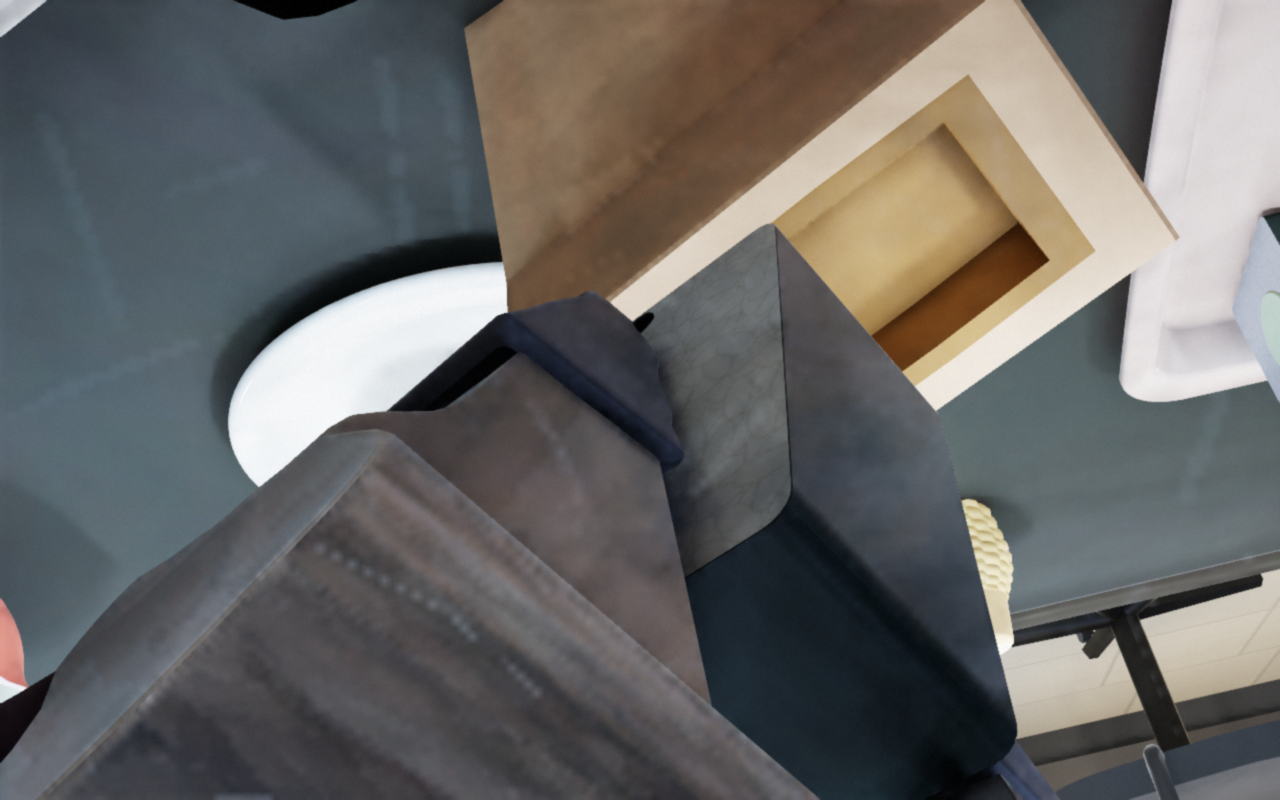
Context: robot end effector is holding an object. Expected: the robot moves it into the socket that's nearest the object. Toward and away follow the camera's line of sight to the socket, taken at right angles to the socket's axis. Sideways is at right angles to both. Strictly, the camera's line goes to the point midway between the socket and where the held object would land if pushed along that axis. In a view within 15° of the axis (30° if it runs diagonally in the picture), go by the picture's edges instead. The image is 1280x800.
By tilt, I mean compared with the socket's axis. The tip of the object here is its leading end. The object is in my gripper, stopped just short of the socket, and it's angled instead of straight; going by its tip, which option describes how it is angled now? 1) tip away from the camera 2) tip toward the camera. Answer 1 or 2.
1
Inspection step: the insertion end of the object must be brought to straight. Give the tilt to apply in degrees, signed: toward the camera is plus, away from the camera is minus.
4°
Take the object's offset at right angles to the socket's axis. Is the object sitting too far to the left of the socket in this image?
Yes
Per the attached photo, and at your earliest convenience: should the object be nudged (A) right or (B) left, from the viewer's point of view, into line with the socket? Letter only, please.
A
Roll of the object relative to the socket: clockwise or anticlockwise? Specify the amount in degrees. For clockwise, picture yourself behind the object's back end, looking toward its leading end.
1 degree anticlockwise
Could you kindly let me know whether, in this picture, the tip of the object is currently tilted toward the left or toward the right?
The tip is tilted toward the right.
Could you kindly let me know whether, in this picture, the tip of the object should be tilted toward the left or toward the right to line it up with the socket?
The tip should be tilted toward the left.
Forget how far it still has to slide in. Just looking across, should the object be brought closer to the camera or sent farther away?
farther away
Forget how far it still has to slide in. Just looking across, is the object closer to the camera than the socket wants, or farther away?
closer
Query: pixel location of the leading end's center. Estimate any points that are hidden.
(675, 439)
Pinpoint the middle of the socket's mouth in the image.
(858, 299)
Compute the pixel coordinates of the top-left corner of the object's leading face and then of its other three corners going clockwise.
(428, 472), (773, 215), (937, 405), (594, 623)
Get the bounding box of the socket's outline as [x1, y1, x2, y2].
[664, 117, 1052, 456]
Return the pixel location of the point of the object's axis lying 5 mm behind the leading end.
(672, 474)
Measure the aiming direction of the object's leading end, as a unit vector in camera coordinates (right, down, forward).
[0.06, -0.52, 0.85]
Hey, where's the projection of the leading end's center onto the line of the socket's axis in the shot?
(969, 514)
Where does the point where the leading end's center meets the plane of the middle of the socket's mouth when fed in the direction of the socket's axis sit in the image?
(628, 231)
